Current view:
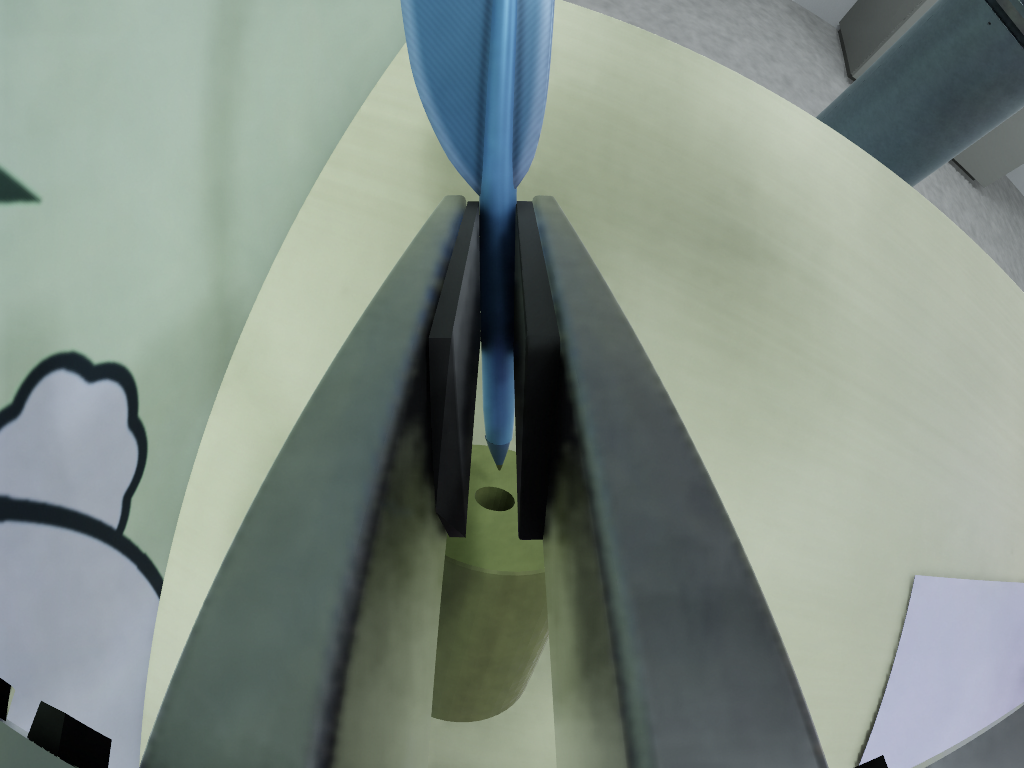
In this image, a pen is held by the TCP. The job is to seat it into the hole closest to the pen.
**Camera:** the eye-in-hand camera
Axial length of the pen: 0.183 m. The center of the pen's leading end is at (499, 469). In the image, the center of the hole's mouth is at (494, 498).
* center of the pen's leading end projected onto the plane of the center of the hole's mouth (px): (495, 485)
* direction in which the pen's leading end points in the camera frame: [0.01, 0.88, 0.47]

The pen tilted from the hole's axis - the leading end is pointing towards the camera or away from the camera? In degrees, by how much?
away, 6.4 deg

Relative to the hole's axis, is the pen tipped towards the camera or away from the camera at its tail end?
towards
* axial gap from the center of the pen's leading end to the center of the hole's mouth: 4.6 mm

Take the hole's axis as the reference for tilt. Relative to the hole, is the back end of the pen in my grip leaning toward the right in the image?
No

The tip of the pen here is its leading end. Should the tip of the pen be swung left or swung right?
It should be swung left.

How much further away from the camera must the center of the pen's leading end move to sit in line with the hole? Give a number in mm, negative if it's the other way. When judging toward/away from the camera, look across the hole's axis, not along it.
-4.9

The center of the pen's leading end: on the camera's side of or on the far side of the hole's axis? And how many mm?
far side, 4.9 mm
